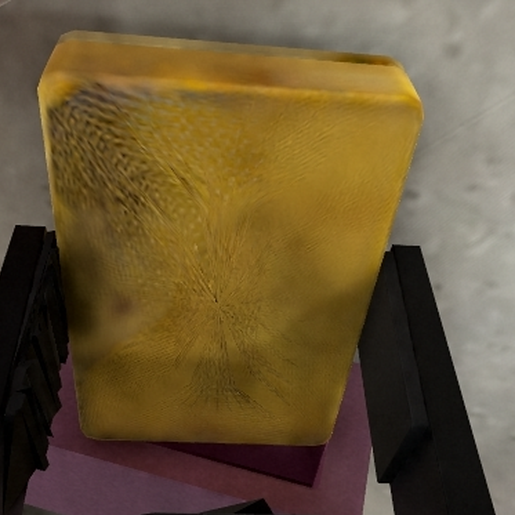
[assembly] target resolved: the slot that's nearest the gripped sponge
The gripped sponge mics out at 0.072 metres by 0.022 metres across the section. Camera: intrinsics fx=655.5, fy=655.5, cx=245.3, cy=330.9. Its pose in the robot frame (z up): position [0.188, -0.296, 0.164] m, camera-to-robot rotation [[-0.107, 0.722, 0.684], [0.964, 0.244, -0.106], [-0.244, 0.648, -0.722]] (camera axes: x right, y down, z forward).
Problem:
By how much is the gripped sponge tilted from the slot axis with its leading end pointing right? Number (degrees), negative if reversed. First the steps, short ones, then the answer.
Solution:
Leading end at [207, 415]
50 mm back along its center line: [217, 287]
If it were straight, that would be at [220, 288]
The difference has a component of 3.3 px left
At about 4.0 px/mm, that's 3.3 / 4.0 = 0.8 mm
Its rear end leans asin(0.8 / 50) = 1° that way, so its leading end points right
Answer: 1
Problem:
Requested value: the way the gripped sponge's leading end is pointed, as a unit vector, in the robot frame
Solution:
[1.00, 0.02, 0.00]
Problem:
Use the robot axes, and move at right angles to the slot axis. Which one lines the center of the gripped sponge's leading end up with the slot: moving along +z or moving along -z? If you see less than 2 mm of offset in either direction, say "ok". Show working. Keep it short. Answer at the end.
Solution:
Move right ≈ 0.0 mm, along [0.00, 0.98, -0.21]
Move to the far side ≈ -3.0 mm, along [0.00, -0.21, -0.98]
z: 0.0 × -0.21 + -3.0 × -0.98 = 2.9 mm
Answer: +z
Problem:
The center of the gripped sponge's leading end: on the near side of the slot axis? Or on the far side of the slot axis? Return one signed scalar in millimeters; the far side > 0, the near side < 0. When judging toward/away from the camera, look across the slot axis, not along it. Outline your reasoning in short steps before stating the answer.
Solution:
Leading end at [207, 415], slot at [206, 426]
Gap along the axis ≈ 1.3 mm
Pushed straight in, it lands at [207, 418]
Its miss has a component of 7.8 px to the far side
Scale that way ≈ 2.62 px/mm
Offset = 7.8 / 2.62 = 3.0 mm
Answer: 3.0
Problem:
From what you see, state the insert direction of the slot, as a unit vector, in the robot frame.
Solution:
[1.00, 0.00, 0.00]
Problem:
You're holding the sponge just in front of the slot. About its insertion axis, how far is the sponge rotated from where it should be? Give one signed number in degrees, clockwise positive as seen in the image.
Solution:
-16°
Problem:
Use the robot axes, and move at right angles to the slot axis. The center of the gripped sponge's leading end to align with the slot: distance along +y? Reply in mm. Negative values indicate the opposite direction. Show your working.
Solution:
Move right ≈ 0.0 mm, along [0.00, 0.98, -0.21]
Move to the far side ≈ -3.0 mm, along [0.00, -0.21, -0.98]
y: 0.0 × 0.98 + -3.0 × -0.21 = 0.6 mm
Answer: 0.6
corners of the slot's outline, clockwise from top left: [107, 369], [330, 428], [318, 489], [76, 423]
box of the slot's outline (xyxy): [76, 369, 330, 489]
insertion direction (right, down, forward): [-0.11, 0.72, 0.68]
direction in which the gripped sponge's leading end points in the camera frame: [-0.09, 0.73, 0.68]
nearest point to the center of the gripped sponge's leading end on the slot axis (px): [206, 423]
